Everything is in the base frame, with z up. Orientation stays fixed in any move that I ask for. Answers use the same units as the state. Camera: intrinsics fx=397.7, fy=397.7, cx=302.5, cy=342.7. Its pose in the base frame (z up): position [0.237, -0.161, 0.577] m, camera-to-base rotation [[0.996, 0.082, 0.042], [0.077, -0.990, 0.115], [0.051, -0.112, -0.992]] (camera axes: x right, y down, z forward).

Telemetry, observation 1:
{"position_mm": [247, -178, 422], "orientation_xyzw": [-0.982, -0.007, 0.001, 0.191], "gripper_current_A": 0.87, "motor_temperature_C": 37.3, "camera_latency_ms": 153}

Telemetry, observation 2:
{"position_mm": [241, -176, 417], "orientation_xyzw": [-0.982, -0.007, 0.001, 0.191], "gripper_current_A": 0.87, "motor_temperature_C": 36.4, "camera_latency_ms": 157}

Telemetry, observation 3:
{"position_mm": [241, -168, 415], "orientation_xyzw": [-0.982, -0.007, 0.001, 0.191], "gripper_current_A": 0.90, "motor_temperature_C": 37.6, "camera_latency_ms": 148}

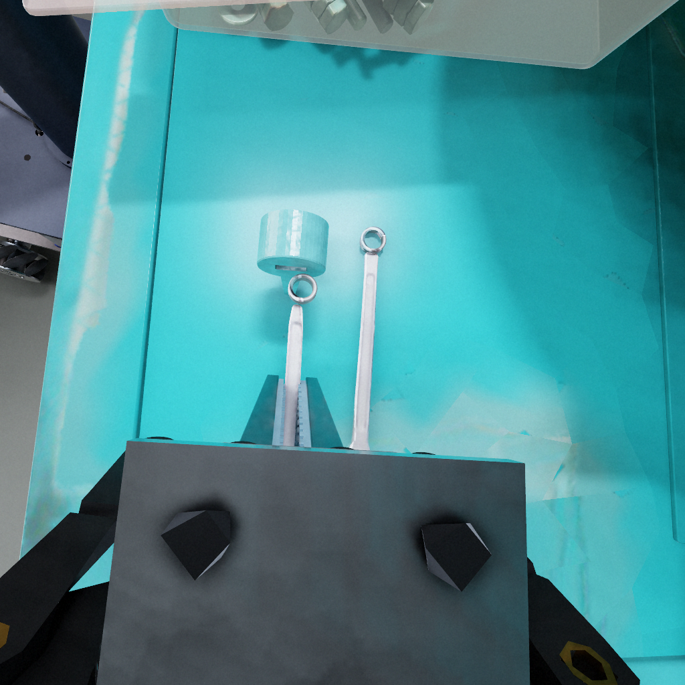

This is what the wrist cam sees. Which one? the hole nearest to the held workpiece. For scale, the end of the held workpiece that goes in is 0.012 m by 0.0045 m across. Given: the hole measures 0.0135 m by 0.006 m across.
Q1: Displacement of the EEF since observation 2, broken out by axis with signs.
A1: [0, 8, -2]

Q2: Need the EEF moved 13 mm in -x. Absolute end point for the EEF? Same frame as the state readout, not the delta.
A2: [228, -168, 415]

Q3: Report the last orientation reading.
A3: [-0.982, -0.007, 0.001, 0.191]
